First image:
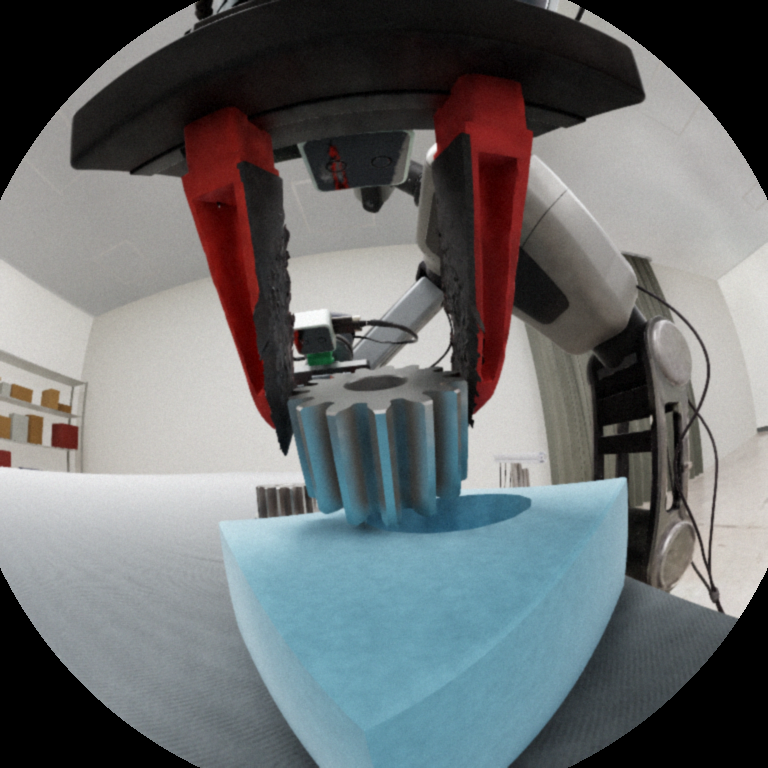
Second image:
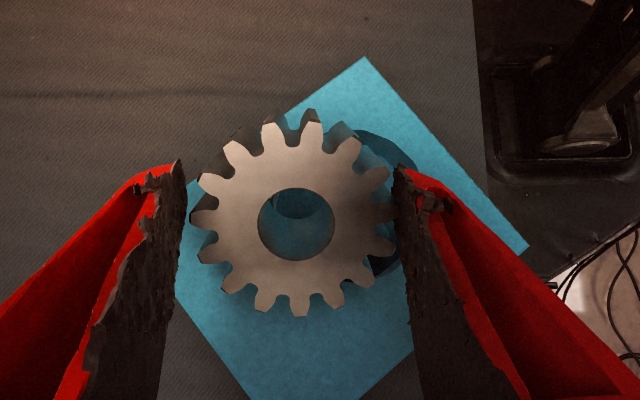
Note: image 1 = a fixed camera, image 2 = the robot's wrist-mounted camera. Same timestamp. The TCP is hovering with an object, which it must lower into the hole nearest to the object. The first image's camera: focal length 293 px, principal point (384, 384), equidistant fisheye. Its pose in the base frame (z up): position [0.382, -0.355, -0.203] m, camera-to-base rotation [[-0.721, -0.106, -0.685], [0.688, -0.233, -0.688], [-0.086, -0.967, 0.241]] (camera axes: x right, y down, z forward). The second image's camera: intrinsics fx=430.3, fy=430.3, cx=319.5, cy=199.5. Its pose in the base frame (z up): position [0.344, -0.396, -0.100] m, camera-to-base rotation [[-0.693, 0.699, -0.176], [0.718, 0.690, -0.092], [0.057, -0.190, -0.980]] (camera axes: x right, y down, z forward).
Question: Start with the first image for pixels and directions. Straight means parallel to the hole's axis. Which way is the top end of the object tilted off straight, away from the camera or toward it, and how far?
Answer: Toward the camera, 28 degrees

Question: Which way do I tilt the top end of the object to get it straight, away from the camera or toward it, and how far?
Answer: Away from the camera, 28 degrees

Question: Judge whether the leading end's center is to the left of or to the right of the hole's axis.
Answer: left

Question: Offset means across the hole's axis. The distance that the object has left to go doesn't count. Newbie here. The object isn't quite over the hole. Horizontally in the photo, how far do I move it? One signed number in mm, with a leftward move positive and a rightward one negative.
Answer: -16 mm

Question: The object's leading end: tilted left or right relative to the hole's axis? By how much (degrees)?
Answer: 1 deg left

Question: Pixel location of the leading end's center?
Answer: (386, 475)

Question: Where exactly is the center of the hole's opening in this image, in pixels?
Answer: (448, 509)

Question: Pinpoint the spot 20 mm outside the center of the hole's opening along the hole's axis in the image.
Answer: (441, 436)

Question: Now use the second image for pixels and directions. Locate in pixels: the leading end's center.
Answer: (296, 191)

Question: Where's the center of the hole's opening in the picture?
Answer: (351, 203)

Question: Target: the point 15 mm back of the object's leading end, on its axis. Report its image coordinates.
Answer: (296, 209)

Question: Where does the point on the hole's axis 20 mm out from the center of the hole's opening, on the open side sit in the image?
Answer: (362, 187)

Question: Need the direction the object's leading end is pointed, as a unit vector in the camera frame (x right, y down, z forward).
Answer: [-0.05, -0.29, 0.96]

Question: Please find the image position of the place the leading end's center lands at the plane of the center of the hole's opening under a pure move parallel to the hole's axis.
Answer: (296, 199)

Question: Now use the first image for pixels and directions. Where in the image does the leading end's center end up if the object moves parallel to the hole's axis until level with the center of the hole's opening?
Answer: (390, 515)
